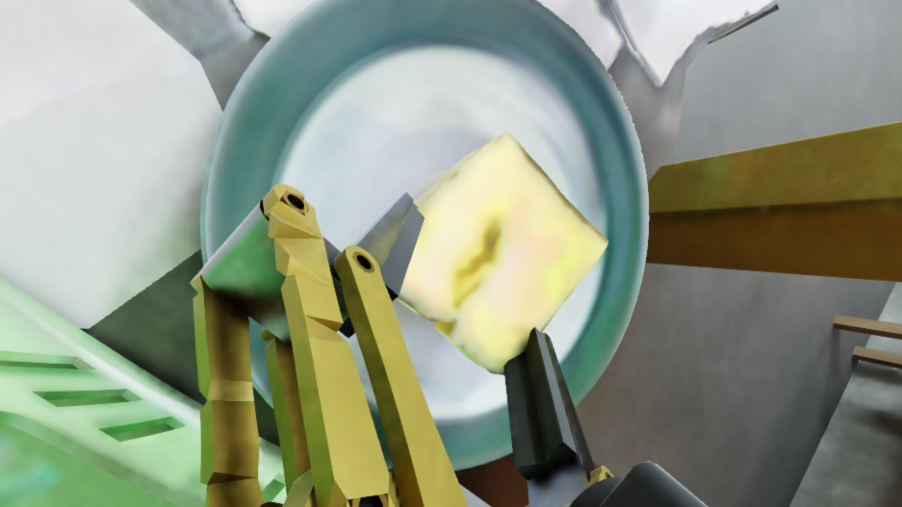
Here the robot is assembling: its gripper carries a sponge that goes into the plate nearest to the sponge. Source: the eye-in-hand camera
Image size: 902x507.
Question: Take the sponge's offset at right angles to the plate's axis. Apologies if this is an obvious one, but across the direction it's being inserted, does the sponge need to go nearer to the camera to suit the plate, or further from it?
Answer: further
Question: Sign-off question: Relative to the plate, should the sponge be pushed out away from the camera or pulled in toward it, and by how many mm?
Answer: Out away from the camera, 18.1 mm
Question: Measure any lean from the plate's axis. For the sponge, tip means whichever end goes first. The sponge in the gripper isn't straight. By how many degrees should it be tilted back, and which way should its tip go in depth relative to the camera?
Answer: 2°, tip toward the camera
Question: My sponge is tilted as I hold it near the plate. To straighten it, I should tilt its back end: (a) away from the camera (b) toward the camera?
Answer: a
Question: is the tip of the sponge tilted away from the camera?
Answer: yes
